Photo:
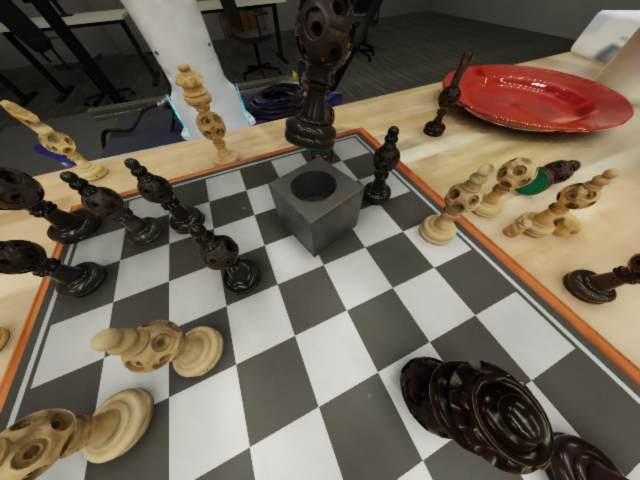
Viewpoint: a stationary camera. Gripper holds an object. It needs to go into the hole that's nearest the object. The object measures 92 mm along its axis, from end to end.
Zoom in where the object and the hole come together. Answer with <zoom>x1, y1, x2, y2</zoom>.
<zoom>200, 0, 460, 260</zoom>
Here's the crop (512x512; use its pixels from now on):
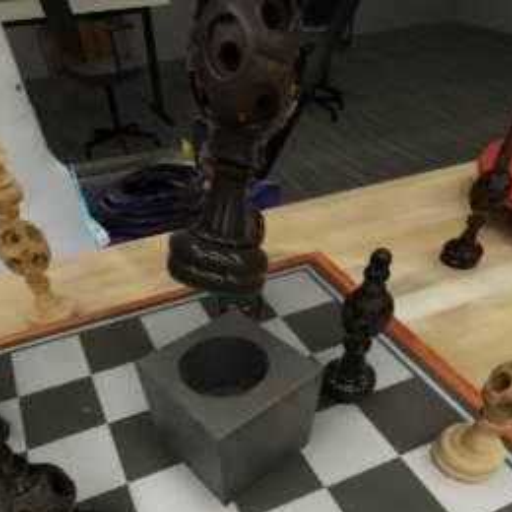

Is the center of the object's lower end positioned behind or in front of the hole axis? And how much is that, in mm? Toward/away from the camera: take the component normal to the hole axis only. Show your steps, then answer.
Leading end at (215, 282), hole at (223, 364)
Gap along the axis ≈ 31.6 mm
Pushed straight in, it lands at (222, 364)
Its miss has a component of 0.0 px toward the viewer
Scale that way ≈ 1.8 px/mm
Offset = 0.0 / 1.8 = 0.0 mm
Final answer: 0.0 mm

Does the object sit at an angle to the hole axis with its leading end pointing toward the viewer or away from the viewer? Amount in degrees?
toward, 16 deg

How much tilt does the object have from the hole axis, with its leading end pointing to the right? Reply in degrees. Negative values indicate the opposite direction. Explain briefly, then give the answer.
Leading end at (215, 282)
50 mm back along its center line: (253, 37)
If it were straight, that would be at (194, 26)
The difference has a component of 61.5 px to the right
At about 4.87 px/mm, that's 61.5 / 4.87 = 12.6 mm
Its top leans asin(12.6 / 50) = 15° that way, so its leading end points to the left
Final answer: -15

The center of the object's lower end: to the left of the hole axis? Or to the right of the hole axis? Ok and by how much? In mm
left, 0.5 mm

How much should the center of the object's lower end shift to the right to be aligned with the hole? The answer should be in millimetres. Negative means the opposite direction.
0.5

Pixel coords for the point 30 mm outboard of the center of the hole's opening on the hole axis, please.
(217, 287)

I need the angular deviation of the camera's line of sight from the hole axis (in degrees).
50 deg

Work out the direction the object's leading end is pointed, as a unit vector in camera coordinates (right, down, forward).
[-0.20, 0.75, 0.63]

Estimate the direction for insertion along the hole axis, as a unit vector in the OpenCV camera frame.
[0.03, 0.55, 0.84]

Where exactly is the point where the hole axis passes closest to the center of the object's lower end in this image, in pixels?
(217, 282)
